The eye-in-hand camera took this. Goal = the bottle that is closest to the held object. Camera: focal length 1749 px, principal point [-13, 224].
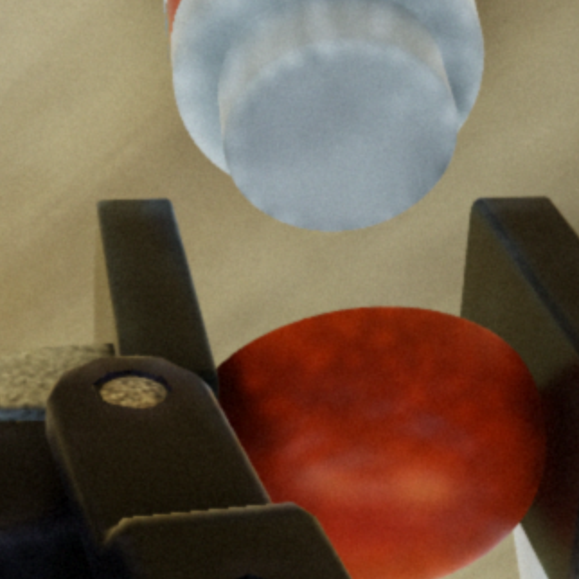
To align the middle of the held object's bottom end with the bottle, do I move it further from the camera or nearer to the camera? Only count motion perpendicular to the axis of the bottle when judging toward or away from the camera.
nearer

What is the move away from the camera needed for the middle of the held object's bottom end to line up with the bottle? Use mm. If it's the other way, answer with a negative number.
-9.7
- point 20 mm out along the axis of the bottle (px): [365, 273]
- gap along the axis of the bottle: 27.4 mm

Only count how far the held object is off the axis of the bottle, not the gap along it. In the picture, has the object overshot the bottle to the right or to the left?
It has overshot to the left.

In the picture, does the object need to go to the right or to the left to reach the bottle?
It needs to go to the right.
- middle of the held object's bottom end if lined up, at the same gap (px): [376, 329]
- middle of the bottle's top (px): [340, 142]
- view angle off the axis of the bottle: 35°
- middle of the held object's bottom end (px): [357, 419]
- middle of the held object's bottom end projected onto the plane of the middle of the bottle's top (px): [325, 227]
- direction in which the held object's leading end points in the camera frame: [-0.01, -0.71, 0.71]

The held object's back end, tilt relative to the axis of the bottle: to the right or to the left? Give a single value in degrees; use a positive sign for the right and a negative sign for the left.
1

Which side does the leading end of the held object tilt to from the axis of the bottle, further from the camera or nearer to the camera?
nearer

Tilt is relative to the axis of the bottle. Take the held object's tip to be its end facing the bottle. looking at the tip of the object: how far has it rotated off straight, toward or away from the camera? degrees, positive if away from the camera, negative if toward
-9°
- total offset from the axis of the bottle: 10.1 mm
